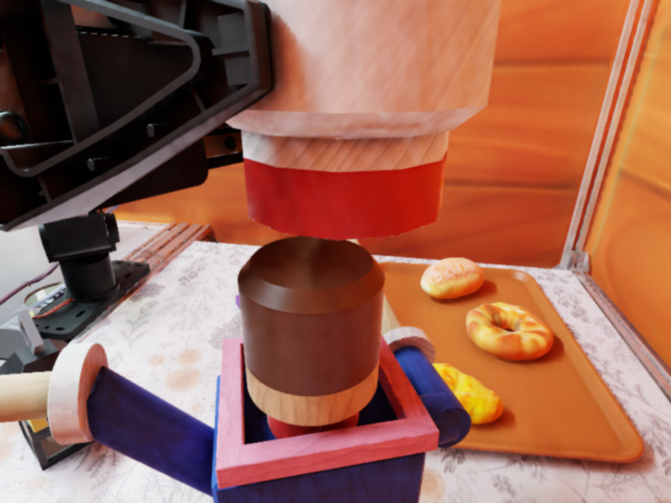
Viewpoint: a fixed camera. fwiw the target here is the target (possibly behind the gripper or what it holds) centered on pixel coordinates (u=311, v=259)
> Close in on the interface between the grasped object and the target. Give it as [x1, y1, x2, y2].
[120, 0, 530, 410]
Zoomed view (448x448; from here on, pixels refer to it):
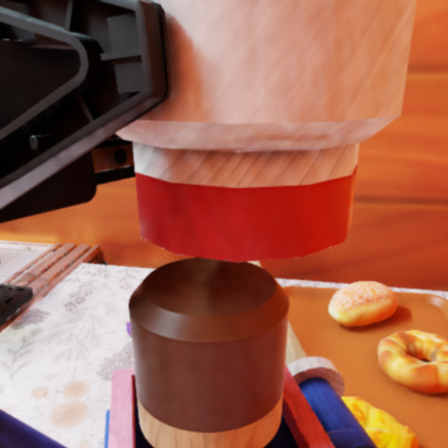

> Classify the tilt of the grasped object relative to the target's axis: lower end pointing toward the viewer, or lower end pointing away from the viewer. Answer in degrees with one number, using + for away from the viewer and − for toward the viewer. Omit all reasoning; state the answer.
-1

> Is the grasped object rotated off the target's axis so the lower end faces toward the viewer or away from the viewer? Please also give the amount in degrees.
1° toward

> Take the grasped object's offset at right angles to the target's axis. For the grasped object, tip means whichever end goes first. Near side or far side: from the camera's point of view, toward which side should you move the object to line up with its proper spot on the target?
Near side

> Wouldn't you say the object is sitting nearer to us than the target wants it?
No

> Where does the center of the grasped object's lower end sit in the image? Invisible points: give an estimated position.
[243, 222]

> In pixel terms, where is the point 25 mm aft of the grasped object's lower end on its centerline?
[244, 128]

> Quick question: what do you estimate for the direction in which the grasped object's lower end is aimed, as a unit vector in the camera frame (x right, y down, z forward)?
[0.00, 0.92, 0.40]

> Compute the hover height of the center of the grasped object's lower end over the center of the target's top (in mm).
17.3

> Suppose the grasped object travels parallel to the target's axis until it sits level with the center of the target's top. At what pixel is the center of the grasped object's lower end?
[242, 279]
